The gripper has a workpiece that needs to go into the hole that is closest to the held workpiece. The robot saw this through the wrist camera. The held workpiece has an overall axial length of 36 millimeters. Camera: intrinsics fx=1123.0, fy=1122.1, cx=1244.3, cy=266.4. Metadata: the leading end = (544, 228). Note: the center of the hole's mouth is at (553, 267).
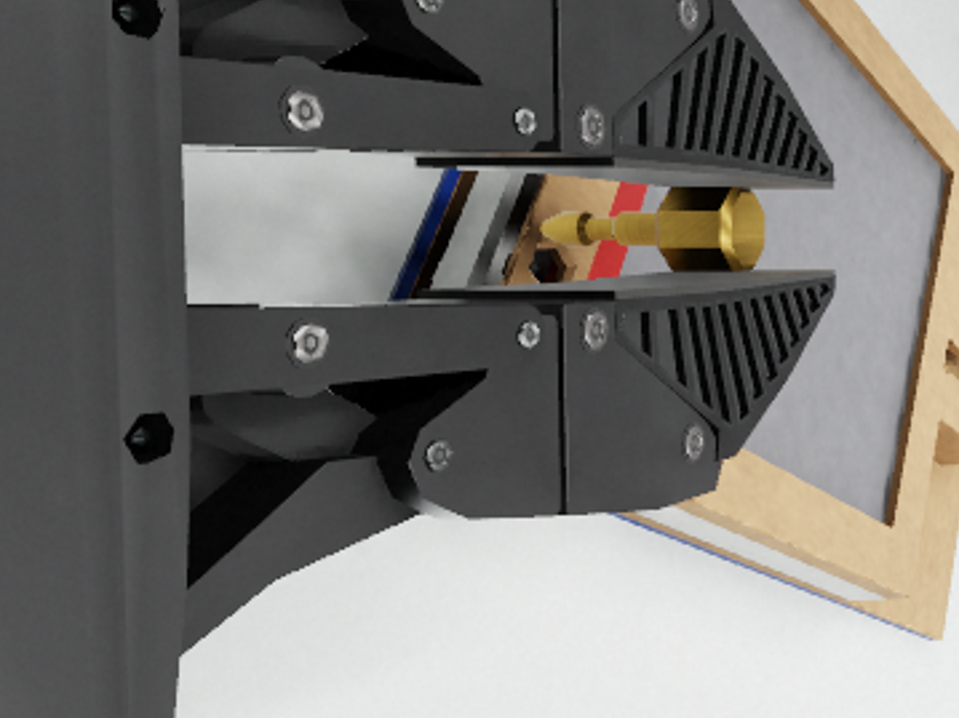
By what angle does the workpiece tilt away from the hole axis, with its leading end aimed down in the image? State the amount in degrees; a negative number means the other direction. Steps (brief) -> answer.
Leading end at (544, 228)
30 mm back along its center line: (712, 229)
If it were straight, that would be at (691, 210)
The difference has a component of 20.9 px down in the image
At about 5.82 px/mm, that's 20.9 / 5.82 = 3.6 mm
Its rear end leans asin(3.6 / 30) = 7° that way, so its leading end points up in the image
=> -7

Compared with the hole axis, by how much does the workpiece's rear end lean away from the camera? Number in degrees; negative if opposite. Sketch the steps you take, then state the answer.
If it were straight, the workpiece would be seen about 46° from end-on
It's seen about 56° from end-on
Its rear end leans 56 - 46 = 10° away from the camera, so its leading end points toward the camera
=> 10
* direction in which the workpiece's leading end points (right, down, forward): [-1.00, 0.00, 0.03]
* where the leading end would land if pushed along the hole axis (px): (539, 229)
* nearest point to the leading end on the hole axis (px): (558, 266)
